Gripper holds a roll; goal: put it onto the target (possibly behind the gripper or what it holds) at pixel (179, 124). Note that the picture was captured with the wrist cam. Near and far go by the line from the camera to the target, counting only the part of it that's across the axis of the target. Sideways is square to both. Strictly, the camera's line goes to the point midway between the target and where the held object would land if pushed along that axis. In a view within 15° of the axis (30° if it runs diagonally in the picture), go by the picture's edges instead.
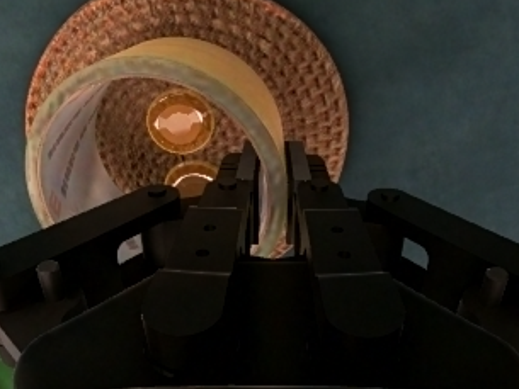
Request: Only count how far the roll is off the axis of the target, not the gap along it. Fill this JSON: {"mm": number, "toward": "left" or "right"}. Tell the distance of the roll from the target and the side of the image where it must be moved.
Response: {"mm": 2, "toward": "left"}
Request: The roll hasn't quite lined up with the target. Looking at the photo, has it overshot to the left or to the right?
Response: It has overshot to the right.
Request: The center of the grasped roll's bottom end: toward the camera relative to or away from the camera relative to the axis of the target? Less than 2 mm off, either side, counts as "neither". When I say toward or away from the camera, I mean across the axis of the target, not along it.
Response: Away
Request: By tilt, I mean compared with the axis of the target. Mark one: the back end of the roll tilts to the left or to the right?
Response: left
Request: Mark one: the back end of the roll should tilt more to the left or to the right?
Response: right
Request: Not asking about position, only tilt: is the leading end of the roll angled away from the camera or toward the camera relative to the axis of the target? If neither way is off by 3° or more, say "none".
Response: none
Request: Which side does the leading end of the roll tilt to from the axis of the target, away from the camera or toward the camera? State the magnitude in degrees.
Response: 1° away
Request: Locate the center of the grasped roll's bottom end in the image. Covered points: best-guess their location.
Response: (178, 141)
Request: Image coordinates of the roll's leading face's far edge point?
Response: (152, 223)
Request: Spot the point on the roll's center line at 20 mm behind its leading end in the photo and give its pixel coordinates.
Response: (168, 158)
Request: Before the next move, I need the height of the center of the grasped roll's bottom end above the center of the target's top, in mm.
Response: 5
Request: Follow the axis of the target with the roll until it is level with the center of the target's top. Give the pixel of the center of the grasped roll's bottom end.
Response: (180, 137)
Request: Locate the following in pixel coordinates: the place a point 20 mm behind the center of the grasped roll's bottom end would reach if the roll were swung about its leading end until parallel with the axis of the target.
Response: (172, 161)
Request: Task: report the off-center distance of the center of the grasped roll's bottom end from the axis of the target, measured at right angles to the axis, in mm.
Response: 6
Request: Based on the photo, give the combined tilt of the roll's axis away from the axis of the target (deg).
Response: 5
